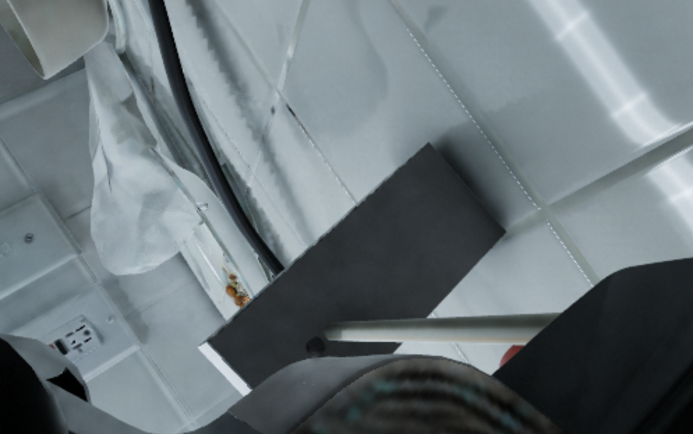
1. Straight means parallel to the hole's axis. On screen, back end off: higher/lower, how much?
Lower, 2.8°
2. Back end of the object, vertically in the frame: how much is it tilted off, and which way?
2.8°, down
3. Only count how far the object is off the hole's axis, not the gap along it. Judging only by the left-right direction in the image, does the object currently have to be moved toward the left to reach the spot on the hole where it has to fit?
Yes
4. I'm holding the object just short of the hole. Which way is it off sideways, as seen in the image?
Right.
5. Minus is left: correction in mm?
-3.1 mm
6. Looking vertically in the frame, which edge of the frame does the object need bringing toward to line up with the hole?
The bottom edge
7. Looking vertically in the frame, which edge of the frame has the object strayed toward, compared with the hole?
The top edge
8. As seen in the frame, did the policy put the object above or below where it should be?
Above
